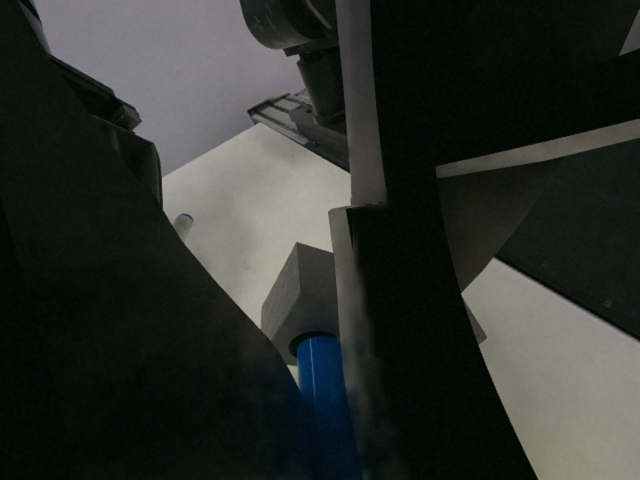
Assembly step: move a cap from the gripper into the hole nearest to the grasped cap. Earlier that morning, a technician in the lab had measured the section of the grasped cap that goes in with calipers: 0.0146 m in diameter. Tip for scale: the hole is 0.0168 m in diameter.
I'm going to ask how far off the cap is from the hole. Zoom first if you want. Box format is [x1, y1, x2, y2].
[160, 270, 370, 480]
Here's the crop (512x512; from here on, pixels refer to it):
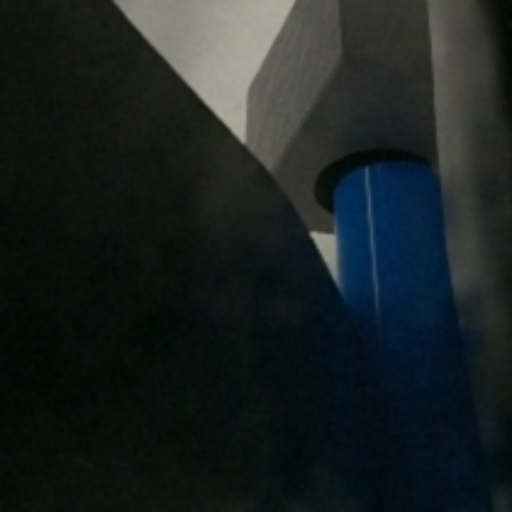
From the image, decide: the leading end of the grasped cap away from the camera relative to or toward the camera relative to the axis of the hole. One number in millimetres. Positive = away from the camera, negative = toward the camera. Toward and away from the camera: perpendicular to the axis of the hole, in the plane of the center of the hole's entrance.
-2.8
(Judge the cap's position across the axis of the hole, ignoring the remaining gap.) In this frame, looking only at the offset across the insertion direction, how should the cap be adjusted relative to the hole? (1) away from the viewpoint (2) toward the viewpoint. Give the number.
1
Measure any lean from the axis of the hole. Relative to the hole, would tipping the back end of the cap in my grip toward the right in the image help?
Yes
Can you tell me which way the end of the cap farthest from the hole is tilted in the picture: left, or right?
Left
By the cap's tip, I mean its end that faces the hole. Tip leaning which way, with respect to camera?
Toward the camera.
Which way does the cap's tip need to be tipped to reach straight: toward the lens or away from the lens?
Away from the lens, by 3°.
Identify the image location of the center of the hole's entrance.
(376, 186)
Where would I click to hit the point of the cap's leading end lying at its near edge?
(385, 159)
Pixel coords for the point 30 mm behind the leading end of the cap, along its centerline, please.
(412, 466)
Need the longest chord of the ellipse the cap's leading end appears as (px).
109 px
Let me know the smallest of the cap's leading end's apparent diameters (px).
56 px
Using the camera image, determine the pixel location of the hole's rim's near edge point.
(371, 148)
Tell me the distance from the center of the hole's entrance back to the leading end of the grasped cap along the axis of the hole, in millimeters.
2.4 mm
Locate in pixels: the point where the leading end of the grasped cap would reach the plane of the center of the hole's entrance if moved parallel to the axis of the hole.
(386, 172)
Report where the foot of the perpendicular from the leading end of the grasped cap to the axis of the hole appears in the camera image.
(377, 202)
